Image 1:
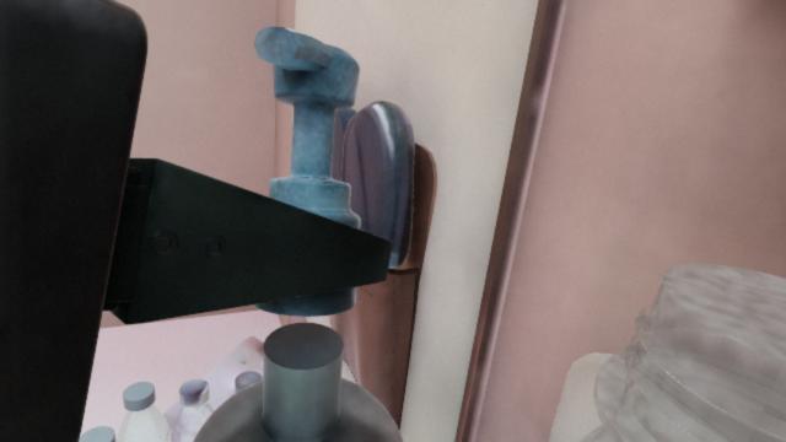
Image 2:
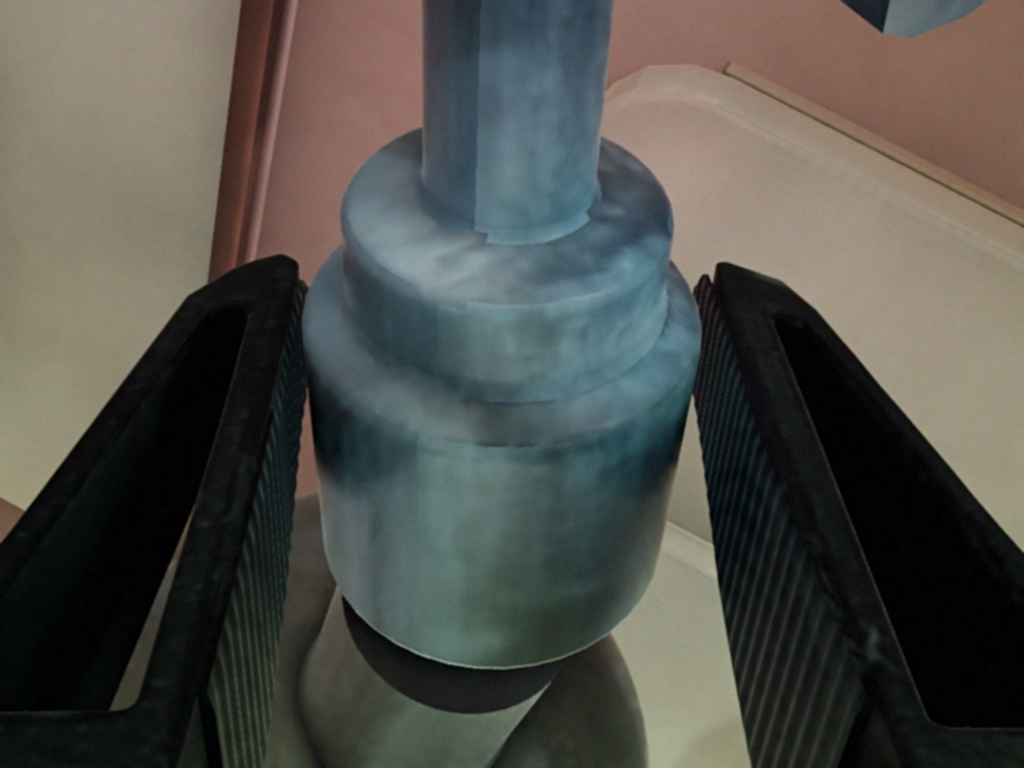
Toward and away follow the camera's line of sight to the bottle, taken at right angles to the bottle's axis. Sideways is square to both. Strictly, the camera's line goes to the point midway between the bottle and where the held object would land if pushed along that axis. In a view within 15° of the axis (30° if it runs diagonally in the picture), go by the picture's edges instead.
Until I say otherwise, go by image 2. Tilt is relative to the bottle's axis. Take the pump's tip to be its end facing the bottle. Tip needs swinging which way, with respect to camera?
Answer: Away from the camera.

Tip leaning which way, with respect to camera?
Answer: Toward the camera.

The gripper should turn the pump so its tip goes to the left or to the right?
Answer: So the tip goes to the left.

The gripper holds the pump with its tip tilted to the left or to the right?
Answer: The tip is tilted to the right.

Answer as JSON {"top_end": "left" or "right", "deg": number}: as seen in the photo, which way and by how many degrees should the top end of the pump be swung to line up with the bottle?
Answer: {"top_end": "right", "deg": 16}
